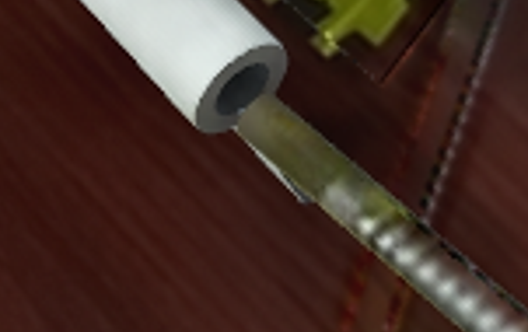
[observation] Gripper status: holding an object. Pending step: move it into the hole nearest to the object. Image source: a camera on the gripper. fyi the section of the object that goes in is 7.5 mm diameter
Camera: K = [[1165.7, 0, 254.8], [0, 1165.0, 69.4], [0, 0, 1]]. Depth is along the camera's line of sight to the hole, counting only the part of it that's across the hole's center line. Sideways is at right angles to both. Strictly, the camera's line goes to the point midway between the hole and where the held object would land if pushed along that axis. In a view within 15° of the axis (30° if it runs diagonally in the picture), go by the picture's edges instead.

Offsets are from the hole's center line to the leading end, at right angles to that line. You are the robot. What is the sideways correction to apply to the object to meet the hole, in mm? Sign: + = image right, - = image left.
+1.1 mm
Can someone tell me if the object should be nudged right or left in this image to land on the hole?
It should be nudged right.
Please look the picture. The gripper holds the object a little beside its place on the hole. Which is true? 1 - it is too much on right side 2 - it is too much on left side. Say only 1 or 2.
2
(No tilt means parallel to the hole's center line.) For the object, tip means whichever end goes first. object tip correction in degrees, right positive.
6
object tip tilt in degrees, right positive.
-6
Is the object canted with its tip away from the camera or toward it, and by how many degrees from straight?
Tip toward the camera, 5°
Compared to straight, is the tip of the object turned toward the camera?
Yes
